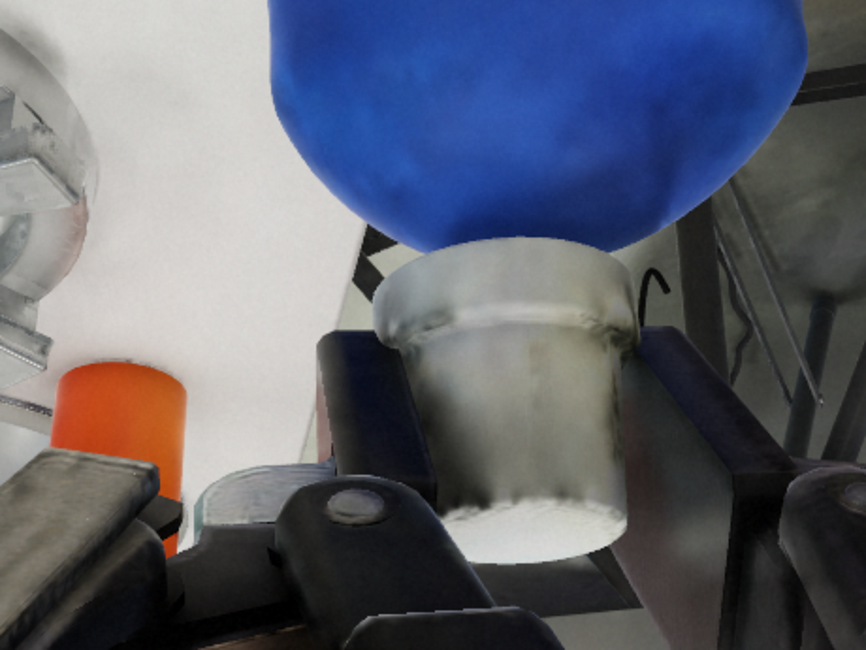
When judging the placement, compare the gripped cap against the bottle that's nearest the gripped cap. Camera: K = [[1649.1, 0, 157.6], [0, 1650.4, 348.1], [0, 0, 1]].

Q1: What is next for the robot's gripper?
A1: Tilt the gripped cap's tail end 2° left and 5° toward the camera, pivoting on its leading end. Move the gripped cap 5.6 mm right and 3.3 mm toward the camera. Then slide it straight on.

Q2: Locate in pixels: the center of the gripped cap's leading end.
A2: (500, 294)

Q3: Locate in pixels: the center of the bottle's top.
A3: (556, 233)

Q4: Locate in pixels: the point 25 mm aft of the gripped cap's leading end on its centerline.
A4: (521, 537)

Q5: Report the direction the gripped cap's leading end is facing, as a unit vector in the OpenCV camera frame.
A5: [0.01, -0.91, 0.40]

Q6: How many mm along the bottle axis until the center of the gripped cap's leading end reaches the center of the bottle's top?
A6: 4.7 mm

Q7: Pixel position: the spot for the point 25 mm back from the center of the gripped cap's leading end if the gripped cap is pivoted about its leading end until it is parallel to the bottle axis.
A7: (509, 530)

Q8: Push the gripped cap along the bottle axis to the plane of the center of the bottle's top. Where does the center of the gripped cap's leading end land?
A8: (499, 254)

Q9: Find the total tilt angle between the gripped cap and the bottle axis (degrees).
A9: 6°
